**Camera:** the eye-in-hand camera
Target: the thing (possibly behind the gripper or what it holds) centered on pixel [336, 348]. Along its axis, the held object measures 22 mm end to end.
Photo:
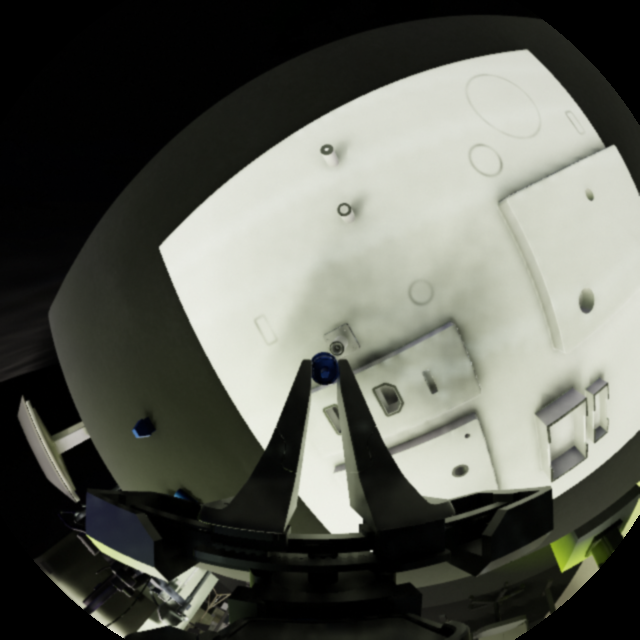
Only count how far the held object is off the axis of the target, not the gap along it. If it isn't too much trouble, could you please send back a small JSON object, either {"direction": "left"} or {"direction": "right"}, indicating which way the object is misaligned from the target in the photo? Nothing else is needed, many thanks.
{"direction": "left"}
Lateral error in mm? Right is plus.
-3.9 mm
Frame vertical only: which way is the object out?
Toward the bottom
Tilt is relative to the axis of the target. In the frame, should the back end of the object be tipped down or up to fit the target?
down
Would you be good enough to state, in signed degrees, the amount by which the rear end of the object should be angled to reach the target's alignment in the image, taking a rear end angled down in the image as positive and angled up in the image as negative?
+9°
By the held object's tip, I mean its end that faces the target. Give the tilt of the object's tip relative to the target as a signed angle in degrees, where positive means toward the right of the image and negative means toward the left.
-15°
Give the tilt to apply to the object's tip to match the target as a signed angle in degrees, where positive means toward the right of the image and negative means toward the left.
+15°
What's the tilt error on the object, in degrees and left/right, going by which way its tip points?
15° left
